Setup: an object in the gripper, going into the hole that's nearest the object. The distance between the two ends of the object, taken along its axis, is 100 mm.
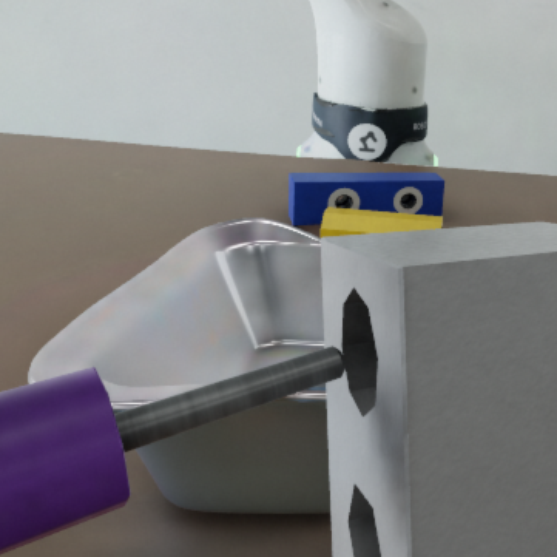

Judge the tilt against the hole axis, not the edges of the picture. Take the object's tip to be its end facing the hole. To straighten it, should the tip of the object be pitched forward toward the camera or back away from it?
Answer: The tip should be pitched forward toward the camera.
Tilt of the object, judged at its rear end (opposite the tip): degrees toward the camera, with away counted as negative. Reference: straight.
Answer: 7.5°
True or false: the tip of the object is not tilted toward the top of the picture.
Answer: False
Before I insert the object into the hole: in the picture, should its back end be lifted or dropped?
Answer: Lifted
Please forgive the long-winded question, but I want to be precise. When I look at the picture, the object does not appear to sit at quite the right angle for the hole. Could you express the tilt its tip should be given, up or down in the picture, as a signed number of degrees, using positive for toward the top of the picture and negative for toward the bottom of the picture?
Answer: -8.8°
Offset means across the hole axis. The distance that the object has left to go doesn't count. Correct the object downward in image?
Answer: No
